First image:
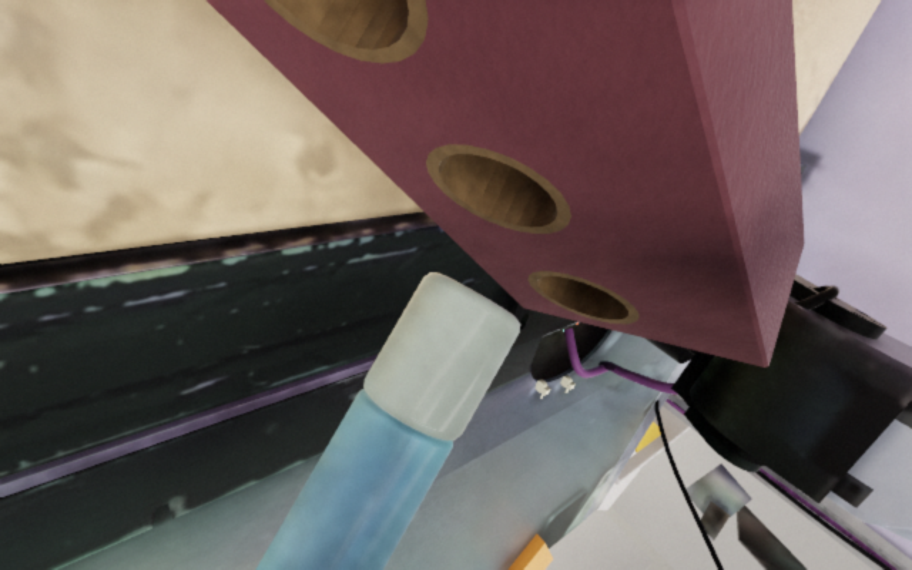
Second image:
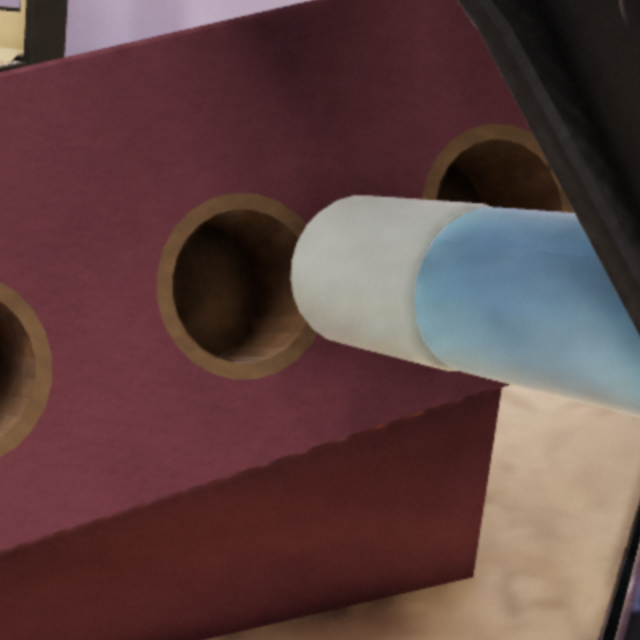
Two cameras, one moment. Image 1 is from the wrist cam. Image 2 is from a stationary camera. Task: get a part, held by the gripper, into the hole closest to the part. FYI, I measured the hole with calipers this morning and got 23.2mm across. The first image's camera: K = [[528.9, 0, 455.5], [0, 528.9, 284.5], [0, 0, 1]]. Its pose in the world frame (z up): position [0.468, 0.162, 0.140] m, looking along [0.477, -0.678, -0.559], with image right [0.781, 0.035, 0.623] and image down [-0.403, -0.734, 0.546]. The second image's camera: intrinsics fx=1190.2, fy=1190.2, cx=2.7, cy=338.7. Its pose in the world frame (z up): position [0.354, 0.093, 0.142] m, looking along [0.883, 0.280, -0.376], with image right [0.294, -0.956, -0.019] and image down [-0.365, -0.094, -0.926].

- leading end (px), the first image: (476, 295)
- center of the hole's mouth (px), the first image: (496, 193)
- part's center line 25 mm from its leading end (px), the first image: (408, 413)
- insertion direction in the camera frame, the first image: [0.41, -0.88, 0.24]
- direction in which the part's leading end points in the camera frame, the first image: [0.50, -0.86, 0.06]
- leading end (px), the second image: (347, 268)
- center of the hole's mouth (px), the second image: (244, 286)
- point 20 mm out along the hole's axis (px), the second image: (308, 279)
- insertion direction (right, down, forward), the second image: [-0.24, 0.00, 0.97]
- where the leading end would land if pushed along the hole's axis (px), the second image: (287, 275)
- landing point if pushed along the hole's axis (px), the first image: (512, 214)
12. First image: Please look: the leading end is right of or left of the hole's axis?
right
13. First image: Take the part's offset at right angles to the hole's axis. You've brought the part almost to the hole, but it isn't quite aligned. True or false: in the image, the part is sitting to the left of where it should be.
False
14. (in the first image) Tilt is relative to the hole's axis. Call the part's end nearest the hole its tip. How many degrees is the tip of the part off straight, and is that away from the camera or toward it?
10°, toward the camera
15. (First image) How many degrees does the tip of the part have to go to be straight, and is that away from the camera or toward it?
10°, away from the camera
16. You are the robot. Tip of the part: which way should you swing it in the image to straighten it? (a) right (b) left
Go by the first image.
b
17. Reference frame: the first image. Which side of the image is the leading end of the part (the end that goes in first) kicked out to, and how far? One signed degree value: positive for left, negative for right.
-5°
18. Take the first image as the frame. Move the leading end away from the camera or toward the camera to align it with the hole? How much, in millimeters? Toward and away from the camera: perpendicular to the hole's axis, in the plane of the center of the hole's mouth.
toward, 5.8 mm
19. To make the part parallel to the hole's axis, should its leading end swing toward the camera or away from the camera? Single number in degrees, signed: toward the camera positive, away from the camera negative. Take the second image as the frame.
-6
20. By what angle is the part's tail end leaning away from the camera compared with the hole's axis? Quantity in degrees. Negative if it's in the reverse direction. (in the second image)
+6
